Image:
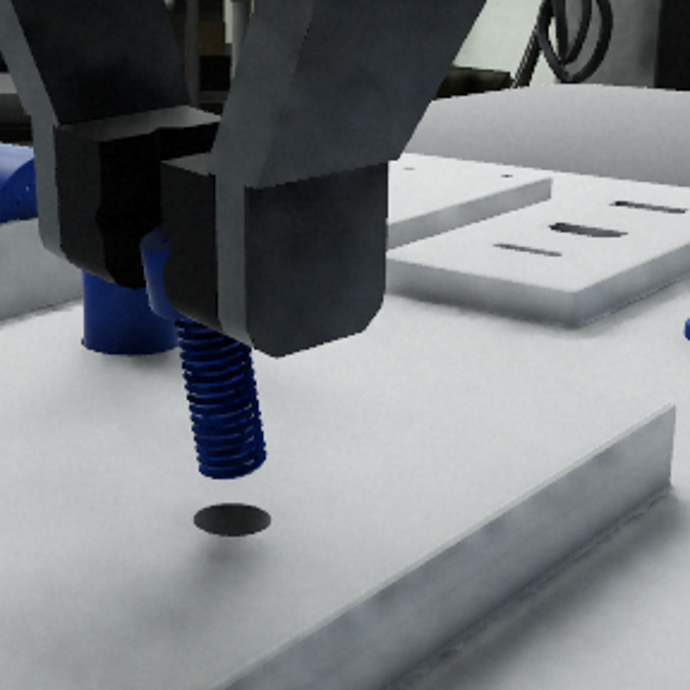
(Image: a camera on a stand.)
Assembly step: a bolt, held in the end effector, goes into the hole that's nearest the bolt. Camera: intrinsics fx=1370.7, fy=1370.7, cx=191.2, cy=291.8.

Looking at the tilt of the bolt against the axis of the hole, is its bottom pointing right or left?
Right
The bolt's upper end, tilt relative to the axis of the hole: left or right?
Left
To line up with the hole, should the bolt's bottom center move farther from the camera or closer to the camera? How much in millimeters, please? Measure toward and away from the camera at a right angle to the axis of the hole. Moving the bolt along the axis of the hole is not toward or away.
Farther, 0.6 mm
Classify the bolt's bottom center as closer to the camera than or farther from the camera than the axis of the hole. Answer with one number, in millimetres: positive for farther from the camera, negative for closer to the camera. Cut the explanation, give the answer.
-0.6
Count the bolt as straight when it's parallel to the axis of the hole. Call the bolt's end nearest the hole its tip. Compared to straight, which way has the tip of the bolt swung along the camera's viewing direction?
Away from the camera
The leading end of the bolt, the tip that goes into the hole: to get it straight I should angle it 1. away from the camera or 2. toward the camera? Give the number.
2
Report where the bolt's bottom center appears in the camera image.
(233, 464)
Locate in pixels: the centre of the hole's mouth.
(232, 518)
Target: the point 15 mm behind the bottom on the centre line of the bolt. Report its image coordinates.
(214, 344)
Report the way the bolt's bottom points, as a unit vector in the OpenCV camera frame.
[0.15, 0.94, 0.32]
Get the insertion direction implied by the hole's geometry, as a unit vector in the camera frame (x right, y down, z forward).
[0.00, 0.97, 0.26]
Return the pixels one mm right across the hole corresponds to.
8.5
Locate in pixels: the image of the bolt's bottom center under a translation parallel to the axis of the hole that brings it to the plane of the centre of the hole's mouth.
(233, 520)
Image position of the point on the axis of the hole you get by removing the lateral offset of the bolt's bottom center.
(232, 462)
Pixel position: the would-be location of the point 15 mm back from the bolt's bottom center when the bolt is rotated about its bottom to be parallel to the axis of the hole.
(233, 340)
